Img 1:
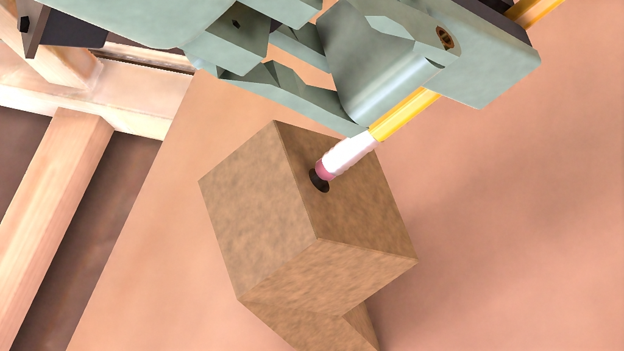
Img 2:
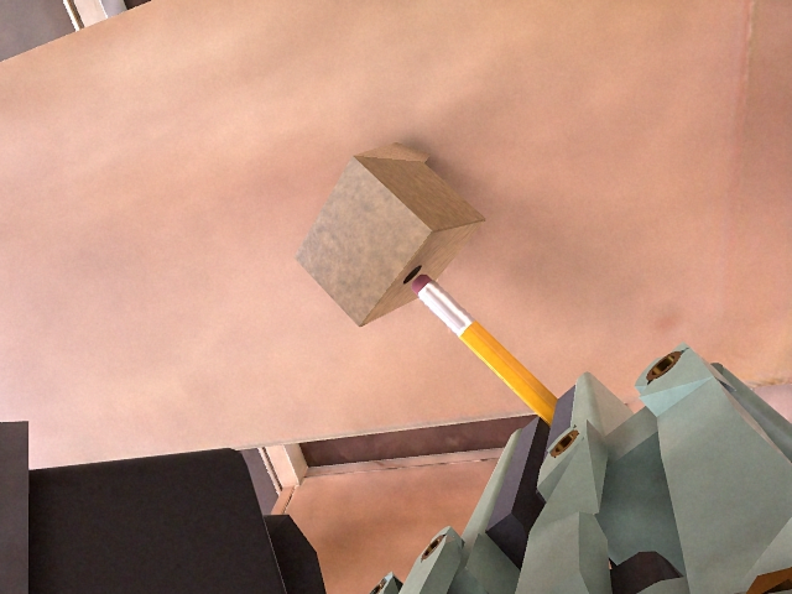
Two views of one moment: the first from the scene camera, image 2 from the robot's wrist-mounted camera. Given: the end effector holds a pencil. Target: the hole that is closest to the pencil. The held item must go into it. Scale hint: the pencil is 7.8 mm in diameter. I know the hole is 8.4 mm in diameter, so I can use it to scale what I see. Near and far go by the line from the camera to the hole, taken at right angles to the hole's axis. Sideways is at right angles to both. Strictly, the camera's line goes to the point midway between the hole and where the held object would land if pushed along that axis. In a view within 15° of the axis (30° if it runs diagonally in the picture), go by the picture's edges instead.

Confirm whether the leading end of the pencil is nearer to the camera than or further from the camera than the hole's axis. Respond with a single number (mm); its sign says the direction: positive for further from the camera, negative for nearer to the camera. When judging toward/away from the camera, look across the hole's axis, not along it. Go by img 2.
-1.7

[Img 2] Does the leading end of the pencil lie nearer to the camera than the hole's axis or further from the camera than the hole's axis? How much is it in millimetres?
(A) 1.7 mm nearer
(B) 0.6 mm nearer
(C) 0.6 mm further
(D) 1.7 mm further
A

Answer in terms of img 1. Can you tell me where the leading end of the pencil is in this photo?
x=321, y=173

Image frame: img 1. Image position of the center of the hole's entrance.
x=319, y=180

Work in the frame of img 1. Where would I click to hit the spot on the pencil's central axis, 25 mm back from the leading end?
x=382, y=124

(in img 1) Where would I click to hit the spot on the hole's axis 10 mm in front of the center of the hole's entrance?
x=343, y=161

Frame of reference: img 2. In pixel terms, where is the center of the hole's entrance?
x=412, y=274

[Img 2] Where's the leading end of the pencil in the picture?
x=416, y=279

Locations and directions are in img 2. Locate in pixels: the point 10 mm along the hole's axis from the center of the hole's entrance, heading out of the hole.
x=434, y=296

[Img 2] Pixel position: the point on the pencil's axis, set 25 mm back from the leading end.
x=474, y=335

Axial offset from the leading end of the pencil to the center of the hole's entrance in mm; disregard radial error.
2.5 mm

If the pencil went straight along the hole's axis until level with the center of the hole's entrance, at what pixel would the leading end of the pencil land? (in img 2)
x=411, y=274

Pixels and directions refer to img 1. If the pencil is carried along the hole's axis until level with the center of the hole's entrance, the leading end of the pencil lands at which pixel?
x=314, y=177
